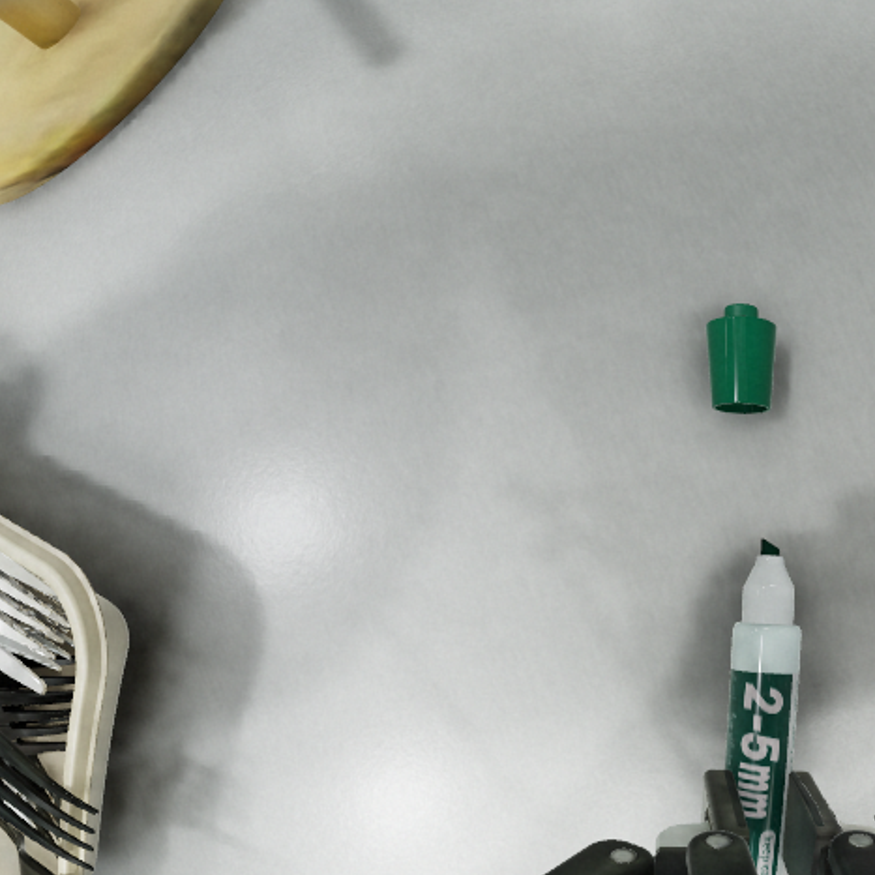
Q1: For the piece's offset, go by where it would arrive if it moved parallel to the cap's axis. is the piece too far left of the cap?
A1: no
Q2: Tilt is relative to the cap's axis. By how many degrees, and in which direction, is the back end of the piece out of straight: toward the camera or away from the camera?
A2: 7.0°, toward the camera
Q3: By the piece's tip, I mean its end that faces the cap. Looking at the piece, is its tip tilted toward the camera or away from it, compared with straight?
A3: away
